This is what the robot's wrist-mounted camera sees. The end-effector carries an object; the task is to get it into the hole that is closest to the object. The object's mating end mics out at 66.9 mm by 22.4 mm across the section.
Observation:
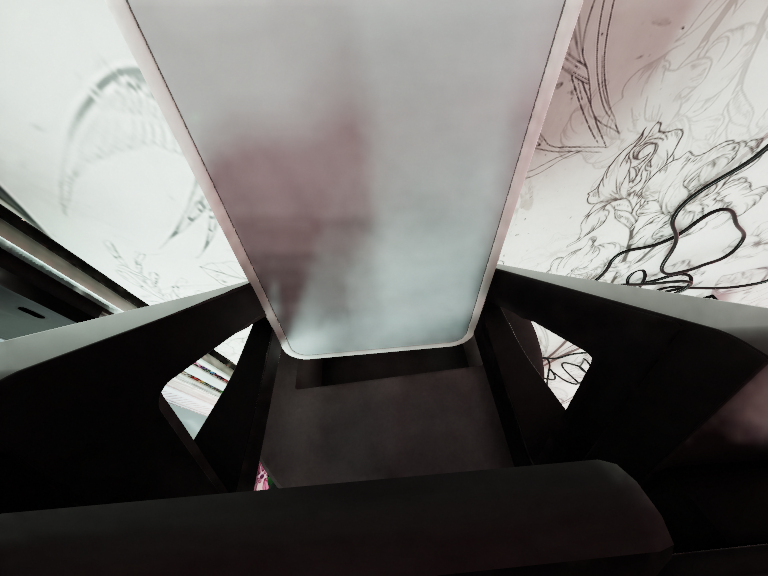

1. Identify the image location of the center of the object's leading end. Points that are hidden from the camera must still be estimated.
(378, 329)

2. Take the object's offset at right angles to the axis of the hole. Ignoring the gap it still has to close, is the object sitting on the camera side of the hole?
No

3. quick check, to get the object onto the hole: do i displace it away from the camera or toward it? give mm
toward the camera, 2.9 mm

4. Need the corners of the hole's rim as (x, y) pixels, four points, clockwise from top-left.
(301, 326), (464, 302), (483, 365), (294, 390)

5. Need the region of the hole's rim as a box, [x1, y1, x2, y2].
[294, 302, 483, 390]

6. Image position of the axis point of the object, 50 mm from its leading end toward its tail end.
(370, 217)

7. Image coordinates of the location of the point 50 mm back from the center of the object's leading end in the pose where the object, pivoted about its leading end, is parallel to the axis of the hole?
(346, 237)

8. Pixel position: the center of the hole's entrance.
(383, 344)

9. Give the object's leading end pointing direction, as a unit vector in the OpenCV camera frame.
[0.03, 0.70, 0.71]

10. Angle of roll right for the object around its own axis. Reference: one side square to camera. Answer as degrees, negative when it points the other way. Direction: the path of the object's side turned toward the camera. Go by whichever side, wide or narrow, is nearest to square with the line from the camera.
0.7

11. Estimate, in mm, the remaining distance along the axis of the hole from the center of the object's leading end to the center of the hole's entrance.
7.7 mm

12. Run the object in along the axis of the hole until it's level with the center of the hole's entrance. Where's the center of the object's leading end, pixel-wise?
(381, 338)

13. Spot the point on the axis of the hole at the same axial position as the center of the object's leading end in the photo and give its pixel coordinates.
(380, 335)

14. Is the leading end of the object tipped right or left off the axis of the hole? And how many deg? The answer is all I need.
left, 9.2 degrees

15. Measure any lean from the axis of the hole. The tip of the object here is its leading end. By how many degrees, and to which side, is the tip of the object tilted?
9.2° to the left

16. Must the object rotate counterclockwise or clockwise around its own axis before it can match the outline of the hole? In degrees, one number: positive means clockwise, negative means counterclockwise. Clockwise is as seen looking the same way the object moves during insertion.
1.0

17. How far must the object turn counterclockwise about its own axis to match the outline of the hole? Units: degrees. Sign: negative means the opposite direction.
-1.0

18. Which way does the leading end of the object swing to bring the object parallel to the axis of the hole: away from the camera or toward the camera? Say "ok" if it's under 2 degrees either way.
away

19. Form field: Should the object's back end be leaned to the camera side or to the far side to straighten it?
The back end should be leaned 6.3° to the camera side.
